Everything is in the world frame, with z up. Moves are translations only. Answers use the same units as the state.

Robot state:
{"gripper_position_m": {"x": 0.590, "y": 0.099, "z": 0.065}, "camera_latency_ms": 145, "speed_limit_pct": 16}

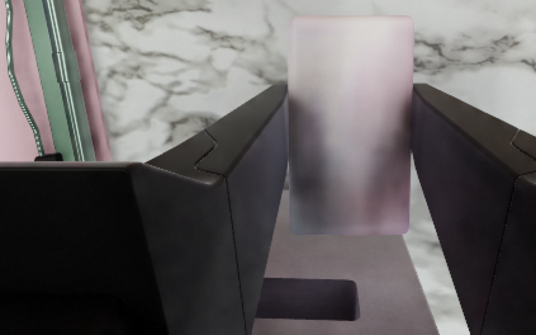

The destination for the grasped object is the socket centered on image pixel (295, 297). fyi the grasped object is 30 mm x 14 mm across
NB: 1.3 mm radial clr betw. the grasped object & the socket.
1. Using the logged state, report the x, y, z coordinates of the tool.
{"x": 0.590, "y": 0.099, "z": 0.065}
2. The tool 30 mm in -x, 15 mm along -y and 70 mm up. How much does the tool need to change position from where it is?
{"x": -0.030, "y": -0.015, "z": 0.070}
